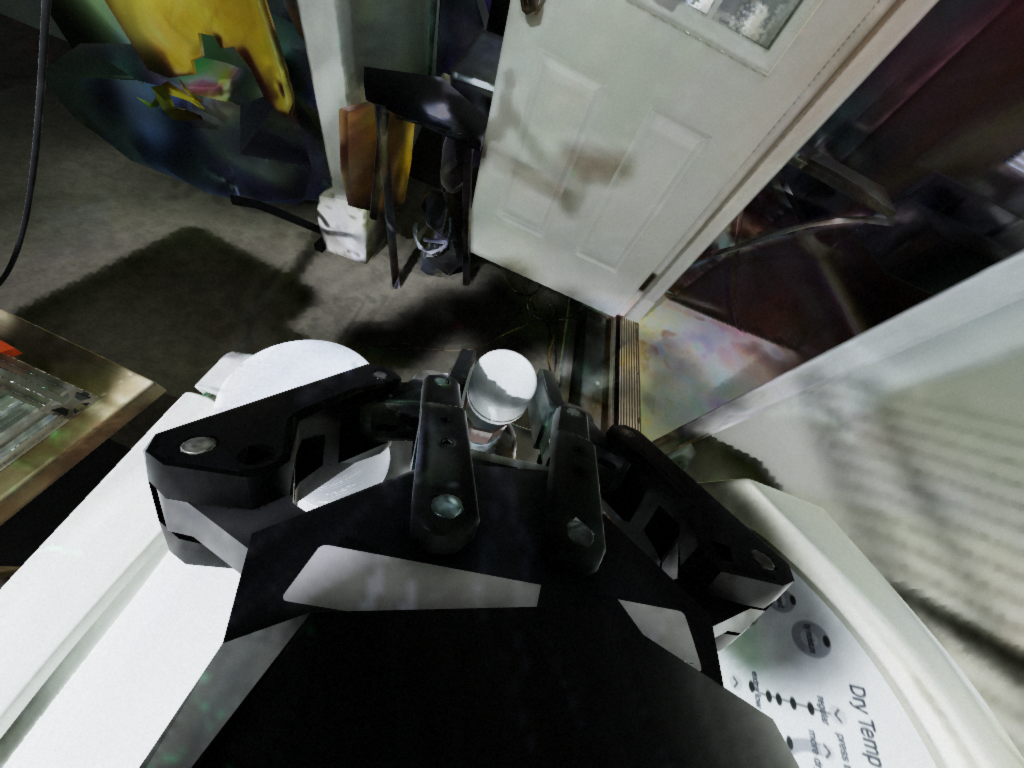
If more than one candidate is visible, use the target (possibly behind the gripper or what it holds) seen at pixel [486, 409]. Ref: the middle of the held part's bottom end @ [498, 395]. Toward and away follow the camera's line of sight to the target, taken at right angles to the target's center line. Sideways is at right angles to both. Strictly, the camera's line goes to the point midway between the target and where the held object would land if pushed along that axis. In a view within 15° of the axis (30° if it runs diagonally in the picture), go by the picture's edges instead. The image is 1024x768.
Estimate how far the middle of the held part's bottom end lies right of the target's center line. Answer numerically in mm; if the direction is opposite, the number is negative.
1.7

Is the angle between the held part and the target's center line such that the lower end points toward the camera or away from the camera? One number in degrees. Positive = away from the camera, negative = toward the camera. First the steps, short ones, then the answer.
If it were straight, the held part would be seen about 30° from end-on
It's seen about 26° from end-on
Its top leans 30 - 26 = 4° toward the camera, so its lower end points away from the camera
Answer: 4

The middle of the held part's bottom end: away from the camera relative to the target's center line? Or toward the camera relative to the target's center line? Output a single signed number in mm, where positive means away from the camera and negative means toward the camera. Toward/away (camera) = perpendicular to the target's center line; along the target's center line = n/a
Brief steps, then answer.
Lower end at [498, 395], target at [486, 409]
Gap along the axis ≈ 6.5 mm
Pushed straight on, it lands at [495, 400]
Its miss has a component of 11.6 px away from the camera
Scale that way ≈ 1.74 px/mm
Offset = 11.6 / 1.74 = 6.7 mm
Answer: 6.7
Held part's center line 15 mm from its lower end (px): [504, 382]
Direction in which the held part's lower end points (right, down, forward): [-0.23, 0.42, 0.88]
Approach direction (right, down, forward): [-0.27, 0.48, 0.83]
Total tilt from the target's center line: 5°
